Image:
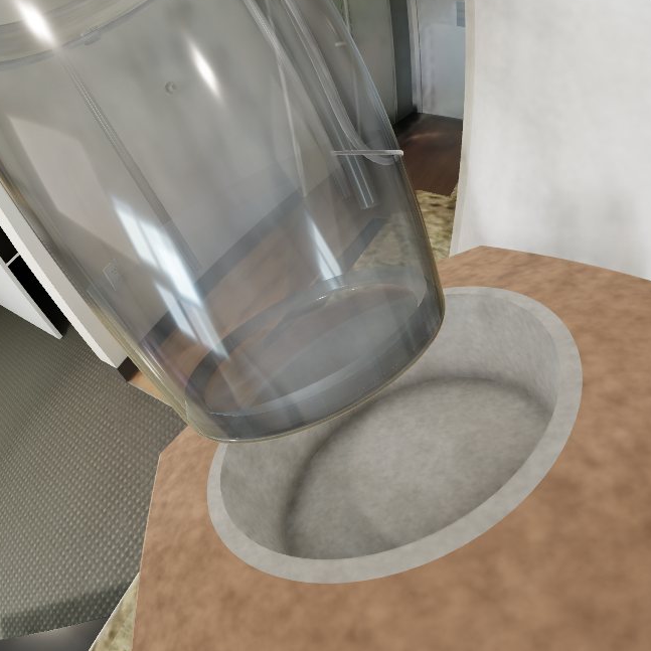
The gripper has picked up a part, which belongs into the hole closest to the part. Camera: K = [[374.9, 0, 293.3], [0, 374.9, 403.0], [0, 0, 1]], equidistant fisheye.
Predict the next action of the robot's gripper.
Tilt the part's tail end 4 deg to the left, pivoting on its leading end. Move the part 0.0072 m to the right and 0.0204 m nearer to the camera. Then guide it straight in.
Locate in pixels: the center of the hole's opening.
(370, 390)
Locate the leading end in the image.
(311, 351)
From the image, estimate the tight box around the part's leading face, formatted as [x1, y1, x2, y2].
[195, 287, 445, 449]
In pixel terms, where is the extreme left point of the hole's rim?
(220, 477)
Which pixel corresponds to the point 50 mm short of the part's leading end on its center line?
(214, 174)
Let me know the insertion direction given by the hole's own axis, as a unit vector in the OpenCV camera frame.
[0.51, 0.73, 0.46]
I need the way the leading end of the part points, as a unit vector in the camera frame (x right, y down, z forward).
[0.45, 0.76, 0.47]
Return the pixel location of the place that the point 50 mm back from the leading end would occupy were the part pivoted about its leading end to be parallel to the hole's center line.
(199, 183)
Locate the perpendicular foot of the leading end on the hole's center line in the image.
(357, 367)
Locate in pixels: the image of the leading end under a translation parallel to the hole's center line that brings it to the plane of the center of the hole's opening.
(323, 370)
